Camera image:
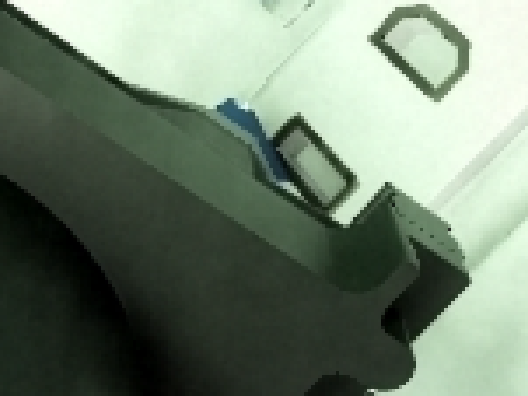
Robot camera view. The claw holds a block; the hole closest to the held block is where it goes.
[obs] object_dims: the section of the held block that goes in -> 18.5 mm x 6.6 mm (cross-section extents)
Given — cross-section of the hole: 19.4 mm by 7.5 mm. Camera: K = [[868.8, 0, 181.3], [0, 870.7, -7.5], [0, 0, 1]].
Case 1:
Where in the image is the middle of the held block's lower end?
[260, 151]
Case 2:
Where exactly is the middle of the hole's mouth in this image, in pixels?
[310, 164]
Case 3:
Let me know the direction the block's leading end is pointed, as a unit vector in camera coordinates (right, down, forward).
[0.57, 0.17, 0.80]
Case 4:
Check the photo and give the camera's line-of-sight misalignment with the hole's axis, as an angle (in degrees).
28.9
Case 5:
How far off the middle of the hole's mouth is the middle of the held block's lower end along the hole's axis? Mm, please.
6.4 mm
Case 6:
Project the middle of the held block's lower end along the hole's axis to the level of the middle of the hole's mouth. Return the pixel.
[273, 158]
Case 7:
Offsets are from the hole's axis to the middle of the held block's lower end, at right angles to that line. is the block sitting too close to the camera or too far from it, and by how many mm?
too far from the camera, 9.4 mm
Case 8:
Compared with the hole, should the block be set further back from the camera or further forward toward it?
Further forward
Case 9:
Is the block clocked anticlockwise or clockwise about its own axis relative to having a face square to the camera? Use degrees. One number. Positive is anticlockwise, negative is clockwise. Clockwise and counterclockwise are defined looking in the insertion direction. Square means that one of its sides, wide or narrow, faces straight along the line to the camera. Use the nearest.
32.3
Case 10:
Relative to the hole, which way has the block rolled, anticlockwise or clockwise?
clockwise
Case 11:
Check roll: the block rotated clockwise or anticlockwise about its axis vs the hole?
clockwise
